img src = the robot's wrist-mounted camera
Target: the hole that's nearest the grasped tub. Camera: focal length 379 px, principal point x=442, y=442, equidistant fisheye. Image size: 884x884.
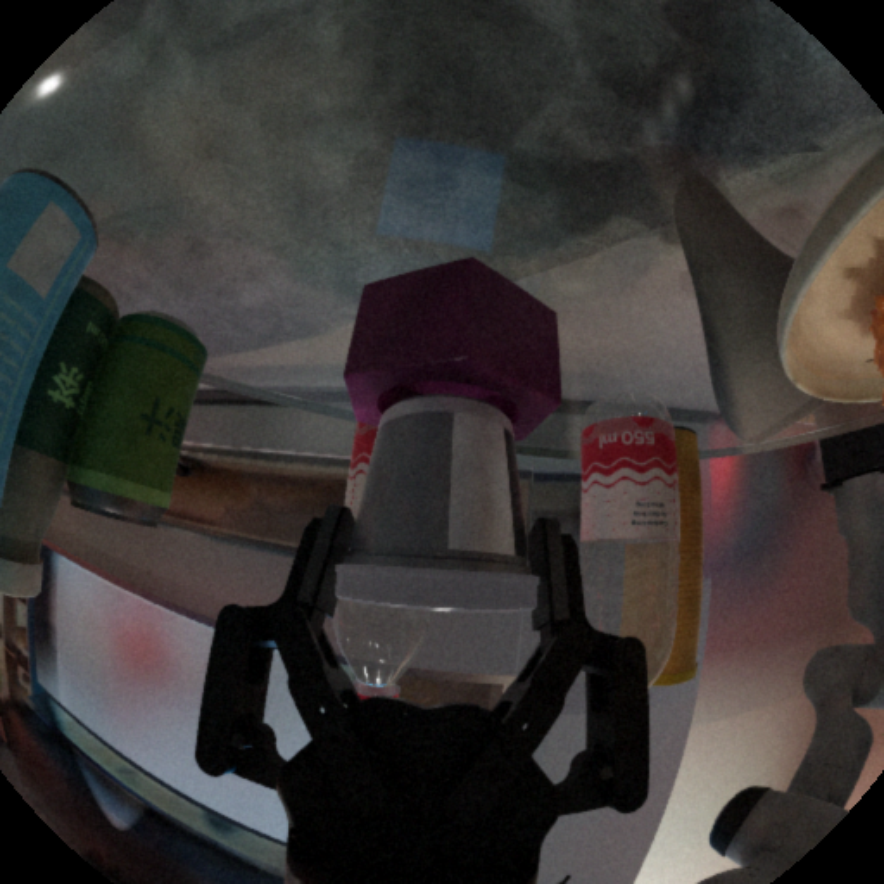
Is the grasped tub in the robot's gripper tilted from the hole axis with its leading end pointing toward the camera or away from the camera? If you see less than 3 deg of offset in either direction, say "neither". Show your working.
If it were straight, the grasped tub would be seen about 70° from end-on
It's seen about 65° from end-on
Its rear end leans 70 - 65 = 5° toward the camera, so its leading end points away from the camera
=> away

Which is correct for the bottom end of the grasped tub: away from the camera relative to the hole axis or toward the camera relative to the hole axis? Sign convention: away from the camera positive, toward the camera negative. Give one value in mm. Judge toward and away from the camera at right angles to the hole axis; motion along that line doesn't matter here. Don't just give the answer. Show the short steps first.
Leading end at x=446, y=425, hole at x=447, y=413
Gap along the axis ≈ 9.7 mm
Pushed straight in, it lands at x=448, y=402
Its miss has a component of 10.6 px toward the camera
Scale that way ≈ 0.91 px/mm
Offset = 10.6 / 0.91 = 11.6 mm
=> -11.6

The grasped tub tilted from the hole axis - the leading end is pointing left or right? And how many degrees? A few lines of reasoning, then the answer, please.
Leading end at x=446, y=425
50 mm back along its center line: x=438, y=553
If it were straight, that would be at x=435, y=554
The difference has a component of 3.3 px right
At about 2.79 px/mm, that's 3.3 / 2.79 = 1.2 mm
Its rear end leans asin(1.2 / 50) = 1° that way, so its leading end points left
=> left, 1 deg
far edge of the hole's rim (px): x=445, y=435
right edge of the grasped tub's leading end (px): x=510, y=429
